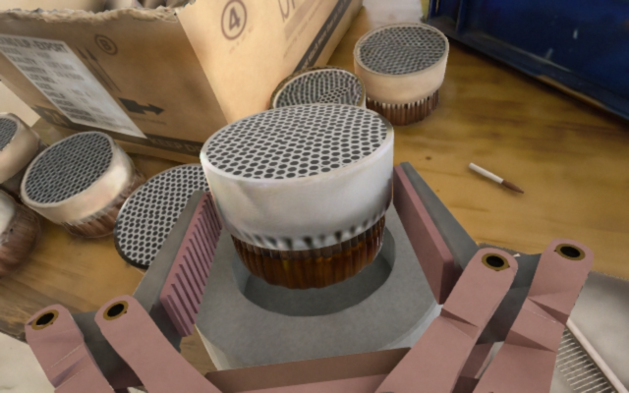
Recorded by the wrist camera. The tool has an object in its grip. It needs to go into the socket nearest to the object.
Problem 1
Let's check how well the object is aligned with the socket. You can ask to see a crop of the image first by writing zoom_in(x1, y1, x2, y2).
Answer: zoom_in(140, 40, 490, 390)
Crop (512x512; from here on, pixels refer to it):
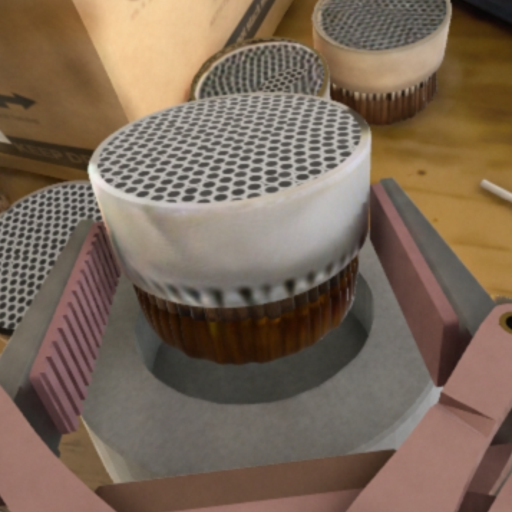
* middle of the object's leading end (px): (249, 285)
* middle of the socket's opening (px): (253, 305)
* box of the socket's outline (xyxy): [135, 238, 374, 404]
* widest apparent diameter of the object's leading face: 211 px
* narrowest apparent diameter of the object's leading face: 136 px
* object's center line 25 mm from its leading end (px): (240, 226)
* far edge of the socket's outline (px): (242, 241)
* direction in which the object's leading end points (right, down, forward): [0.11, 0.83, 0.54]
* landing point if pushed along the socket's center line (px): (250, 290)
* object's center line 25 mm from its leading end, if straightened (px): (239, 226)
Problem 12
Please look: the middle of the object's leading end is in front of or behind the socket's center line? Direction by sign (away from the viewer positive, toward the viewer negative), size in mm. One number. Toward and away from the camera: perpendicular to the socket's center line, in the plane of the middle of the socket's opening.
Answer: 8.3
